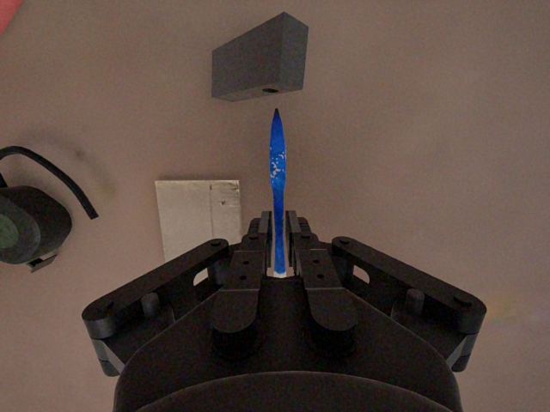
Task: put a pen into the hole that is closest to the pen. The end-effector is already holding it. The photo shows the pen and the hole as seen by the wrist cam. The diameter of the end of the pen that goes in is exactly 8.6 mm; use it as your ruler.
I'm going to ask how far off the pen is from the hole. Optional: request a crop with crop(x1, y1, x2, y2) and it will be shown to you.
crop(220, 70, 320, 170)
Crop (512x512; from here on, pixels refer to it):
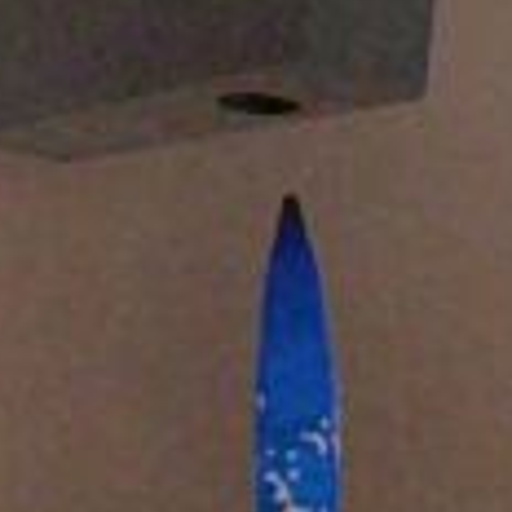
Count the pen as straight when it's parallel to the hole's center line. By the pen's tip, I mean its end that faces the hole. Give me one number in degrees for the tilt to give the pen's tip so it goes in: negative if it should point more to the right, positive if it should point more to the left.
-5°
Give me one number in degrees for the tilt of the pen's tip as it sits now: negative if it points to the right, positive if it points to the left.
+5°
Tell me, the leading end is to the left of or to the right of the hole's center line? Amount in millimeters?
4.5 mm right
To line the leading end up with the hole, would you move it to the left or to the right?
Left
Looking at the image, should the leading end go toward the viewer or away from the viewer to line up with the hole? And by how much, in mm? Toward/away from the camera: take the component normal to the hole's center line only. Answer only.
1.6 mm away
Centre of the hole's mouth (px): (258, 104)
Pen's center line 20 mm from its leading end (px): (293, 367)
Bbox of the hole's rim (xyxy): [216, 93, 300, 114]
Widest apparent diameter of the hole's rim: 84 px
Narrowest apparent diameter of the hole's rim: 21 px
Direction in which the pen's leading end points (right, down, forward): [-0.02, -0.97, -0.25]
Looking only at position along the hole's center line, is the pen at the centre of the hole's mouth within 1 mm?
No
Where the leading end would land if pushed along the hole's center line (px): (296, 104)
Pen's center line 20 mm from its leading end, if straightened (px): (278, 366)
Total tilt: 6 degrees
